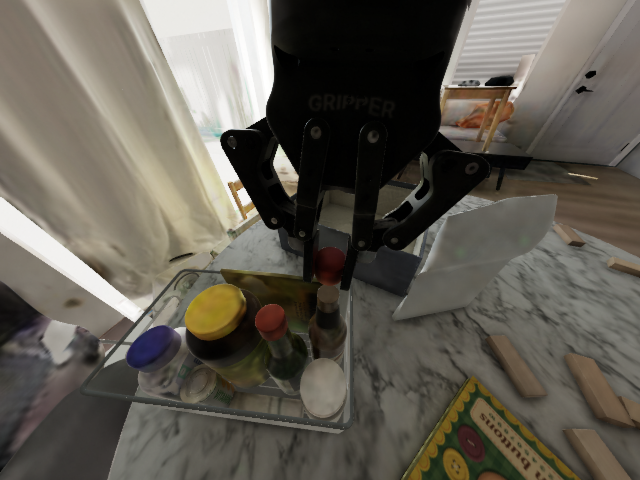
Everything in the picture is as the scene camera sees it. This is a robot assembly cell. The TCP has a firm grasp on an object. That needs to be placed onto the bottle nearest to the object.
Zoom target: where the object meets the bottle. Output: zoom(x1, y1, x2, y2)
zoom(270, 230, 370, 330)
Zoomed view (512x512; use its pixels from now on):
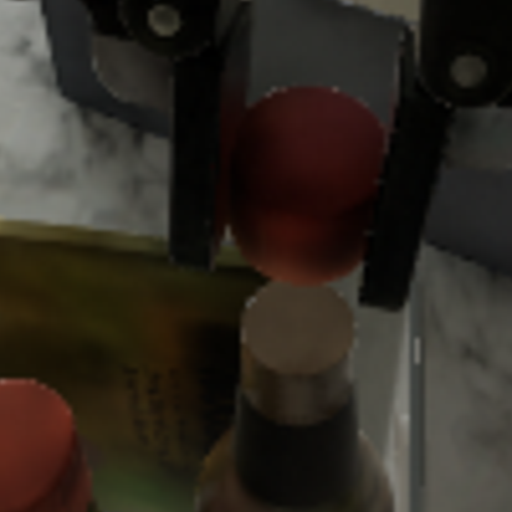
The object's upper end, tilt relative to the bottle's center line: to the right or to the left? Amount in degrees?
4° right
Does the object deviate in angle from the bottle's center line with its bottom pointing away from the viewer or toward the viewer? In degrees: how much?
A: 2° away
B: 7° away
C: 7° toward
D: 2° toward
B
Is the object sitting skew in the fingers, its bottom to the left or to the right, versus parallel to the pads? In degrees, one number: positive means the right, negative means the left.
-1
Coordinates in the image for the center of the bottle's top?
(298, 324)
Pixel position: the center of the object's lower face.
(303, 216)
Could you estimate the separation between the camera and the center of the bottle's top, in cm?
18.5 cm
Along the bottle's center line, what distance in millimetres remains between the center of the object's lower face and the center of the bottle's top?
31.8 mm
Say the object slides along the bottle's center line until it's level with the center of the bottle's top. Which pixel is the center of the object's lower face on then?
(302, 324)
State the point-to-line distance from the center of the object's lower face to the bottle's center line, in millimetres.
0.7
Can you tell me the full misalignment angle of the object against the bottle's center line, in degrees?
8
